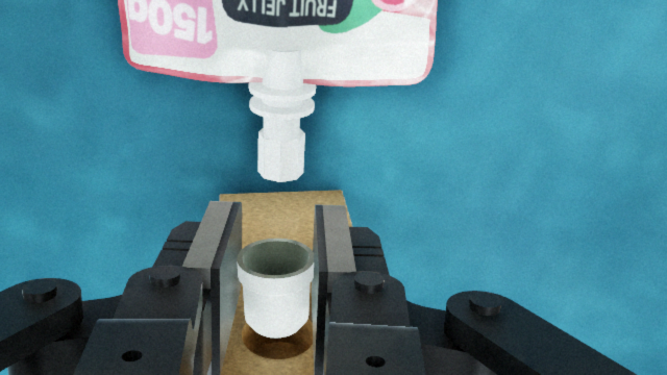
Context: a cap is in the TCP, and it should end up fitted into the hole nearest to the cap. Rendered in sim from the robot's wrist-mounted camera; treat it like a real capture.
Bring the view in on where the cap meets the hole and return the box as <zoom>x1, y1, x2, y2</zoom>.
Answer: <zoom>230, 205, 400, 375</zoom>
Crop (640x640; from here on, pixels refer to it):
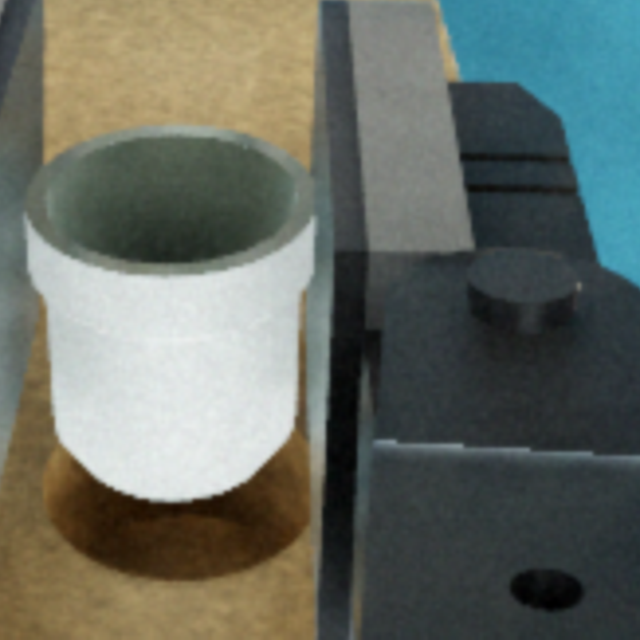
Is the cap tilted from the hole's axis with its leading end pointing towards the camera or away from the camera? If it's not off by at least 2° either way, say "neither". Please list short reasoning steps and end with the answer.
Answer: If it were straight, the cap would be seen about 50° from end-on
It's seen about 54° from end-on
Its back end leans 54 - 50 = 4° away from the camera, so its leading end points towards the camera
Answer: towards
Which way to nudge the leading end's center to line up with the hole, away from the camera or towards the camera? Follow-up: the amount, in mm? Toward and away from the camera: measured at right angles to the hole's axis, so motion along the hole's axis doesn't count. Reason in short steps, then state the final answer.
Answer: Leading end at [175, 438], hole at [182, 481]
Gap along the axis ≈ 1.4 mm
Pushed straight in, it lands at [175, 456]
Its miss has a component of 25.6 px away from the camera
Scale that way ≈ 11.05 px/mm
Offset = 25.6 / 11.05 = 2.3 mm
Answer: towards, 2.3 mm
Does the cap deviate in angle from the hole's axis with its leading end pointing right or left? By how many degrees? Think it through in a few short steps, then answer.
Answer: Leading end at [175, 438]
10 mm back along its center line: [174, 297]
If it were straight, that would be at [175, 304]
The difference has a component of 0.7 px left
At about 17.24 px/mm, that's 0.7 / 17.24 = 0.0 mm
Its back end leans asin(0.0 / 10) = 0° that way
Answer: 0°
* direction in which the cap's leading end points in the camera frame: [-0.03, 0.90, 0.42]
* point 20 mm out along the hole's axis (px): [182, 204]
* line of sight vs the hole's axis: 49°
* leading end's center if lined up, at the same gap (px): [182, 464]
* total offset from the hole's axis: 2.4 mm
